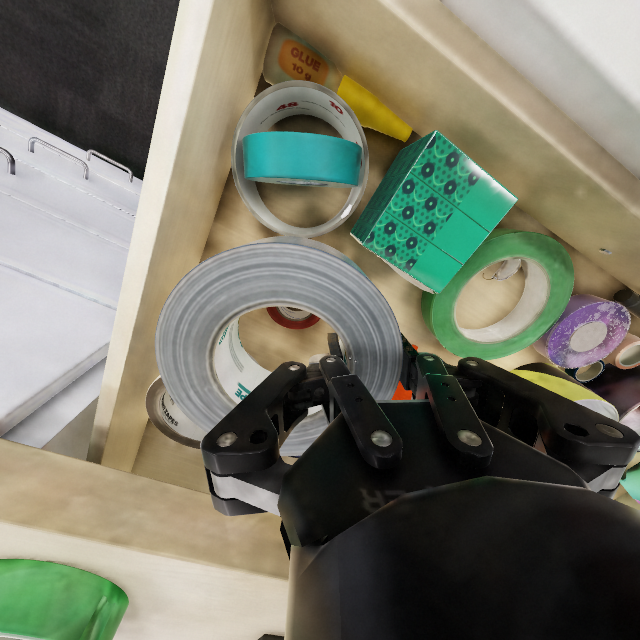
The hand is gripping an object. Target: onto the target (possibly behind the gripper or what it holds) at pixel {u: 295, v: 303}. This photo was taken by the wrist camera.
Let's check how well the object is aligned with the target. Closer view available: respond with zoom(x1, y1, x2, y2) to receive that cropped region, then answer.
zoom(110, 190, 440, 520)
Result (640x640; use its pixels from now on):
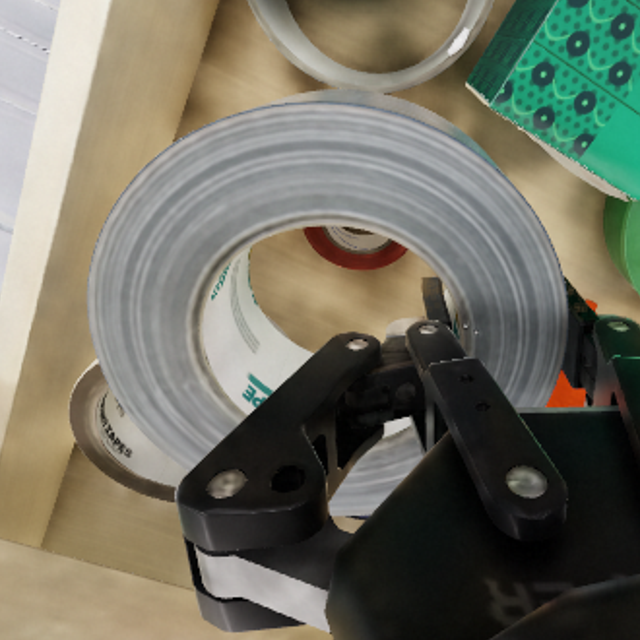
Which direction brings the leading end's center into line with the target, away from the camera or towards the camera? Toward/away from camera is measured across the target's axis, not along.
Towards
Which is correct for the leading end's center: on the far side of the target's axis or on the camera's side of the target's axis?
Far side
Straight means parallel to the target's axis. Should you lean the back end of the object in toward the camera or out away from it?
away
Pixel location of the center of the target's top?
(360, 219)
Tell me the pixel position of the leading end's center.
(348, 277)
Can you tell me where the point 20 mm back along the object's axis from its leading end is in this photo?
(342, 301)
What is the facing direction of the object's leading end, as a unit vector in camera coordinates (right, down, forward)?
[-0.01, -0.38, 0.93]
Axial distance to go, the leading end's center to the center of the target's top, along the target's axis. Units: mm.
38 mm
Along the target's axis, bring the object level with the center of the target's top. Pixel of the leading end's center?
(356, 236)
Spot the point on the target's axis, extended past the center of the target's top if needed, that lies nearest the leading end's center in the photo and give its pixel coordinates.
(353, 258)
